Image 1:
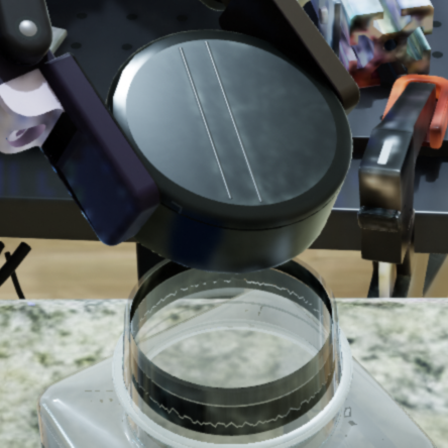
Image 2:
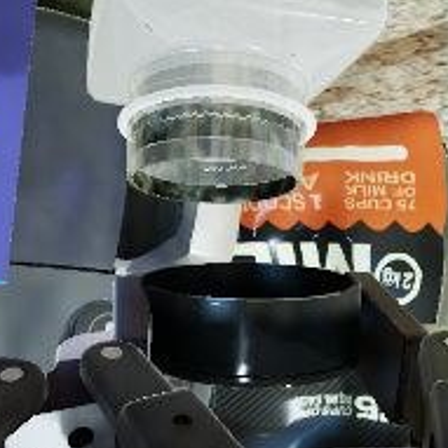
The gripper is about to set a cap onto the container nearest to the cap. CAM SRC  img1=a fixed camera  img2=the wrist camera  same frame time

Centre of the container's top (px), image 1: (230,314)
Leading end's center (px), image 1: (212,175)
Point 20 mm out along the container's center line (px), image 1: (228,248)
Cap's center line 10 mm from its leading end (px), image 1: (222,147)
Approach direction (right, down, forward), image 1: [0.04, 0.77, 0.64]
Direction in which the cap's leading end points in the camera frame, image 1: [-0.20, 0.63, 0.75]
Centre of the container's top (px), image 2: (213,183)
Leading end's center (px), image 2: (246,278)
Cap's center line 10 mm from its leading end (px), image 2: (246,317)
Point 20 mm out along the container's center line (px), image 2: (211,253)
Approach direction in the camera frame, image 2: [0.05, -0.98, 0.21]
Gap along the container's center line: 28 mm
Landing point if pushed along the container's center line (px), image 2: (249,171)
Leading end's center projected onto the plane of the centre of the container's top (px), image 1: (215,267)
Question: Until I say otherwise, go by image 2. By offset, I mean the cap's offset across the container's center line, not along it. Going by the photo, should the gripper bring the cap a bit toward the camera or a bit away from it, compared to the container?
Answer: A bit away from the camera, 13 mm.
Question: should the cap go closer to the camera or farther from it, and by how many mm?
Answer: farther from the camera, 13 mm
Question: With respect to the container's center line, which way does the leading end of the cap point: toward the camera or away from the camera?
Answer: Toward
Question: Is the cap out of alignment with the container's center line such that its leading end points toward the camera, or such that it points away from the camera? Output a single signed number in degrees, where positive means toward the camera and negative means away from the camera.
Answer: 17.4
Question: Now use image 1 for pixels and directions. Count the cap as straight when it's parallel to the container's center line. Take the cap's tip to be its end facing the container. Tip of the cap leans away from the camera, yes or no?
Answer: Yes
